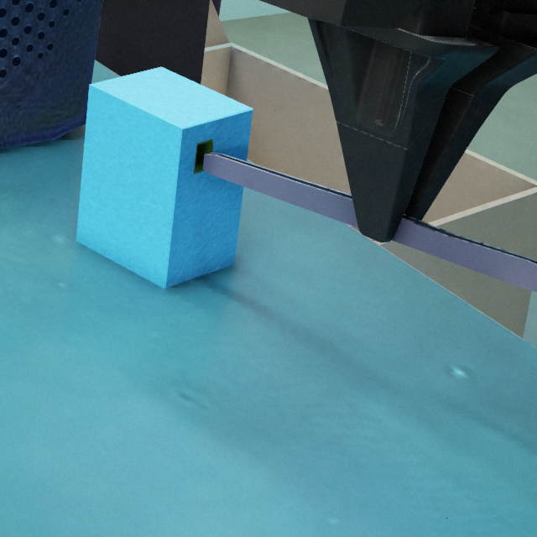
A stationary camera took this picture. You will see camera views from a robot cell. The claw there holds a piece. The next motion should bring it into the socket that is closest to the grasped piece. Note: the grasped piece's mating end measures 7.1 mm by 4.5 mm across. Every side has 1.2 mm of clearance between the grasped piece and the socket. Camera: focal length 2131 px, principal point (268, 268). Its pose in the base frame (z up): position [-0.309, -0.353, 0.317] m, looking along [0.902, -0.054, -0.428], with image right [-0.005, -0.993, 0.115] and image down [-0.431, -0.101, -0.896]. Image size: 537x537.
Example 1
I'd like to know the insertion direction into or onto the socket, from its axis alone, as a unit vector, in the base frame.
[0.69, 0.72, 0.00]
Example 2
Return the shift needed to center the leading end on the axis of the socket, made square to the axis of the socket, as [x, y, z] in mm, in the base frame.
[0.4, -0.4, 0.6]
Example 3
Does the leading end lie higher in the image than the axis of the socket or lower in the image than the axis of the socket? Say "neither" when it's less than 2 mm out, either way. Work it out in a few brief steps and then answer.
Leading end at (207, 160), socket at (203, 156)
Gap along the axis ≈ 2.5 mm
Pushed straight in, it lands at (202, 158)
Its miss has a component of 2.3 px down in the image
Scale that way ≈ 3.02 px/mm
Offset = 2.3 / 3.02 = 0.8 mm
=> neither
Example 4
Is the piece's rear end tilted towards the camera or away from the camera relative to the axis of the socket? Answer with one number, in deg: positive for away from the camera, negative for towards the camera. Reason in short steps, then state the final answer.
Leading end at (207, 160)
50 mm back along its center line: (322, 201)
If it were straight, that would be at (319, 214)
The difference has a component of 2.1 px towards the camera
At about 1.82 px/mm, that's 2.1 / 1.82 = 1.2 mm
Its rear end leans asin(1.2 / 50) = 1° that way, so its leading end points away from the camera
=> -1
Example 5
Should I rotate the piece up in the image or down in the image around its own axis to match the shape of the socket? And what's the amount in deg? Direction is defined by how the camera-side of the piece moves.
down, 4 deg
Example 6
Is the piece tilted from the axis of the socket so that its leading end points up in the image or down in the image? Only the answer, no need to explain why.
down
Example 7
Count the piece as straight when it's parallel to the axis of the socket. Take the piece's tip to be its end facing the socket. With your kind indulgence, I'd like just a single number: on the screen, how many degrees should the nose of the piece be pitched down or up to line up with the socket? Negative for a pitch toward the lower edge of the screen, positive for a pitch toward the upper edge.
+5°
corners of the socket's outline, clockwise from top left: (197, 145), (212, 140), (209, 167), (194, 171)
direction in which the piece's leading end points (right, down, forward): [-0.74, -0.29, 0.60]
